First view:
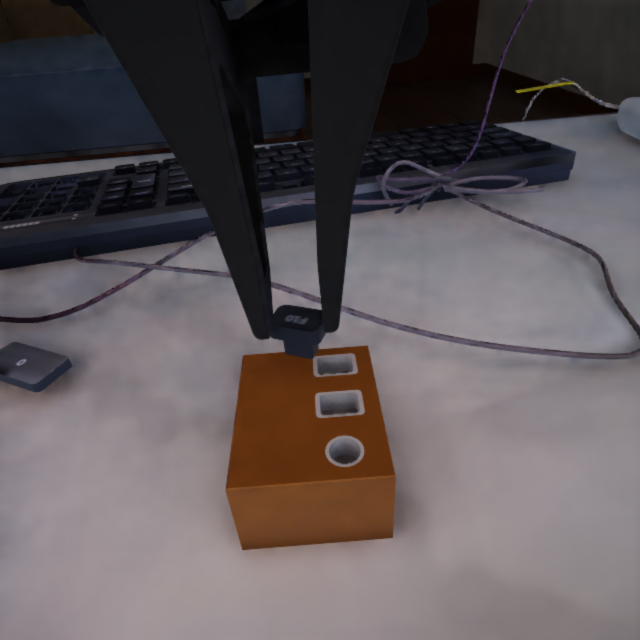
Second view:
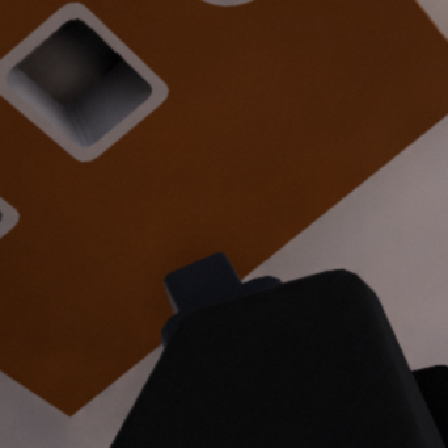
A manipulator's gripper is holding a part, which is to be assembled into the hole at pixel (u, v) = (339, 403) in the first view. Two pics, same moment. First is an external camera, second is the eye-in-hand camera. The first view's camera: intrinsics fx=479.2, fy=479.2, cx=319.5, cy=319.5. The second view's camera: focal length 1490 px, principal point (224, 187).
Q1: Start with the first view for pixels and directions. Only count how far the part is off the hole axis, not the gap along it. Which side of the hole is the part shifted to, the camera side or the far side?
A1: The far side, 1.5 mm.

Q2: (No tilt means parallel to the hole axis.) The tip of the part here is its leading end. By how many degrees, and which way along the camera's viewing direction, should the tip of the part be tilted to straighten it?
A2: 2° toward the camera

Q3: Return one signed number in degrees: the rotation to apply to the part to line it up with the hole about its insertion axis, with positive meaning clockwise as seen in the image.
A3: -24

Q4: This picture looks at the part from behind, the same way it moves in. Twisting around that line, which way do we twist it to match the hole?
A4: Counterclockwise.

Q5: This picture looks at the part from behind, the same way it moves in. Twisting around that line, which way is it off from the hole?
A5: Clockwise.

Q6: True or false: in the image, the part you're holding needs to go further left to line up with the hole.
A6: False

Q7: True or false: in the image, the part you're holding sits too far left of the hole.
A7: True

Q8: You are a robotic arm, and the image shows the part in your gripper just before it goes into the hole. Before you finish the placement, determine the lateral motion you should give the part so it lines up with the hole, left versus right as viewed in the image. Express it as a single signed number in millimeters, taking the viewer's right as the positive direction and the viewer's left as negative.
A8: +9.6 mm
